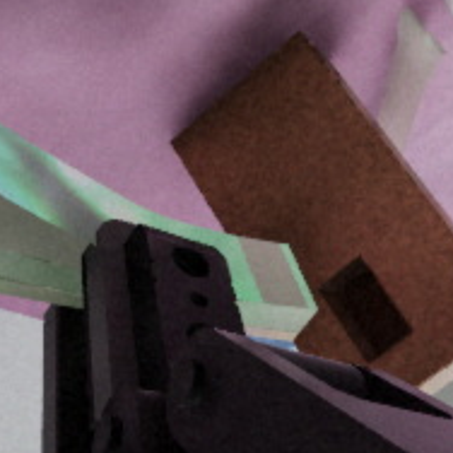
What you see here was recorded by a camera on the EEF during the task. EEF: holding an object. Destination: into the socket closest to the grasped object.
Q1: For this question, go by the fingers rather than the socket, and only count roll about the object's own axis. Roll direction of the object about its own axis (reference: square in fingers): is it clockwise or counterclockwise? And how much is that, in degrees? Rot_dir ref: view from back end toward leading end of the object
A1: counterclockwise, 1°

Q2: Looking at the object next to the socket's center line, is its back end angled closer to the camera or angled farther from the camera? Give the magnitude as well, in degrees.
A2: farther, 28°

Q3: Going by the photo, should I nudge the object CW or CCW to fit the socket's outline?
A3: Nudge it 3° CW.

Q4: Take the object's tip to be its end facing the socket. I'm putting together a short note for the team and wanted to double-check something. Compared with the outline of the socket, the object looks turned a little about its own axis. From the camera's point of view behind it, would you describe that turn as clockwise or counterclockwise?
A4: Counterclockwise

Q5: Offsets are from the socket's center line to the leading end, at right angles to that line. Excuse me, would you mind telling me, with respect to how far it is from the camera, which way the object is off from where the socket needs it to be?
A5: Too far from the camera

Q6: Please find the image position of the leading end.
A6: (289, 291)

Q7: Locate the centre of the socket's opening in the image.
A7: (363, 309)

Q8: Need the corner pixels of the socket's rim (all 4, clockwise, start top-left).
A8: (317, 288), (360, 254), (413, 331), (367, 365)

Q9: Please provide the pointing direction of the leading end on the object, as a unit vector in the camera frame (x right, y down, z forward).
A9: [0.75, 0.25, 0.61]

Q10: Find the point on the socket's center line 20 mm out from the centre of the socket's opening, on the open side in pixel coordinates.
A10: (333, 301)

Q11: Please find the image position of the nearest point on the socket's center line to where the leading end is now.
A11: (322, 298)

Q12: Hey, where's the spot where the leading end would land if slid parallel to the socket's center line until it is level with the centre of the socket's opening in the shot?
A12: (334, 302)
